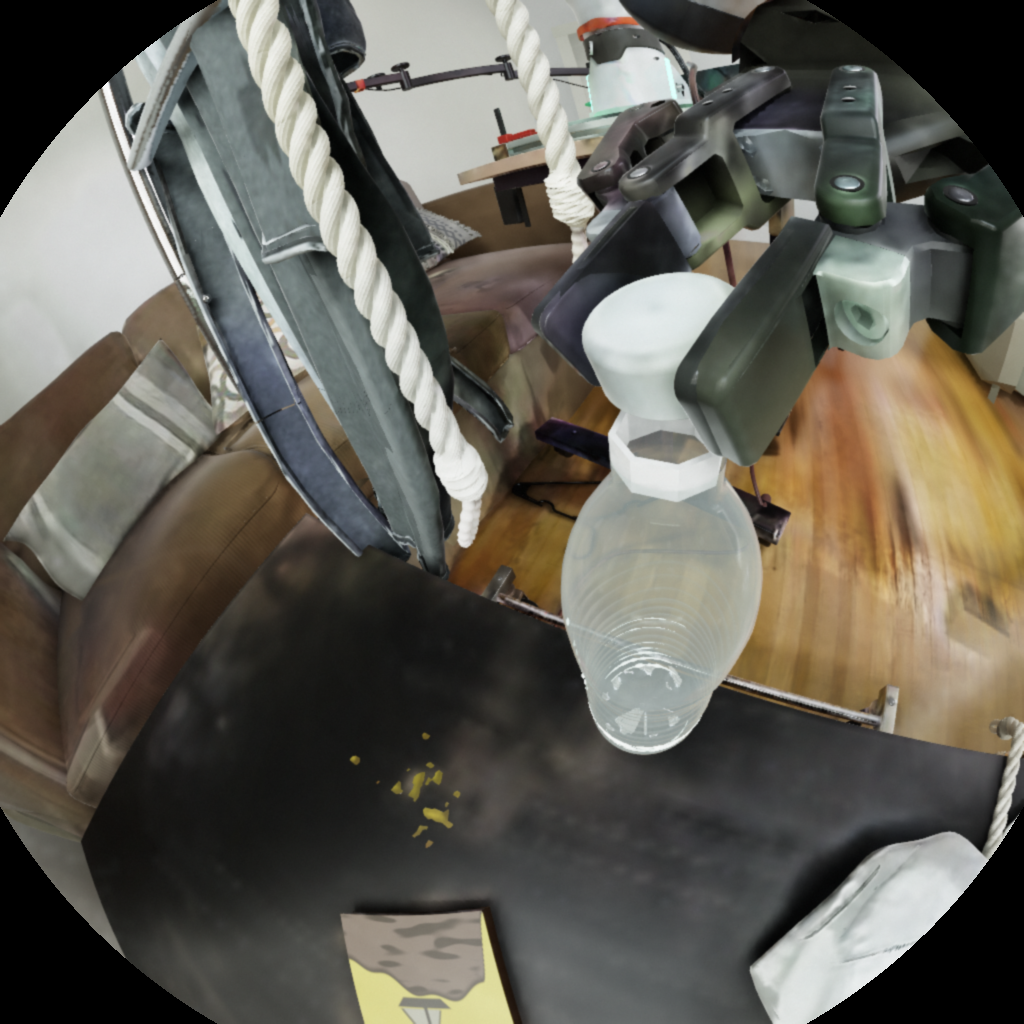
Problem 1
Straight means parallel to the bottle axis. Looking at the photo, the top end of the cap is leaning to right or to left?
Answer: left
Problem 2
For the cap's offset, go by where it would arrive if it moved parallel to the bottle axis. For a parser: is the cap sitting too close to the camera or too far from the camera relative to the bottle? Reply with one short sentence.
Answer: It is too far from the camera.
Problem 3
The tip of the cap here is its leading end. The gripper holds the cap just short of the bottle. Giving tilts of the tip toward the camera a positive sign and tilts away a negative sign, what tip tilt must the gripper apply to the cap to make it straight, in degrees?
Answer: +11°
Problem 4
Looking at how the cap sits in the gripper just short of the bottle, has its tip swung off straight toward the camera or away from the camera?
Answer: Its tip has swung 11° away from the camera.
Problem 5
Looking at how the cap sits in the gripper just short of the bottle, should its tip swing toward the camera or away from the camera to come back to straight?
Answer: Its tip should swing 11° toward the camera.
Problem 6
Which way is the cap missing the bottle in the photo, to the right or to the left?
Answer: It's missing it to the right.
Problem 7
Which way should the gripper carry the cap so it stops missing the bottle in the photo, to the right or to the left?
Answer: It should carry it to the left.
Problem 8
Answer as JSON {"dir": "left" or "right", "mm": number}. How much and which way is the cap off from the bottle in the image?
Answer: {"dir": "right", "mm": 2}
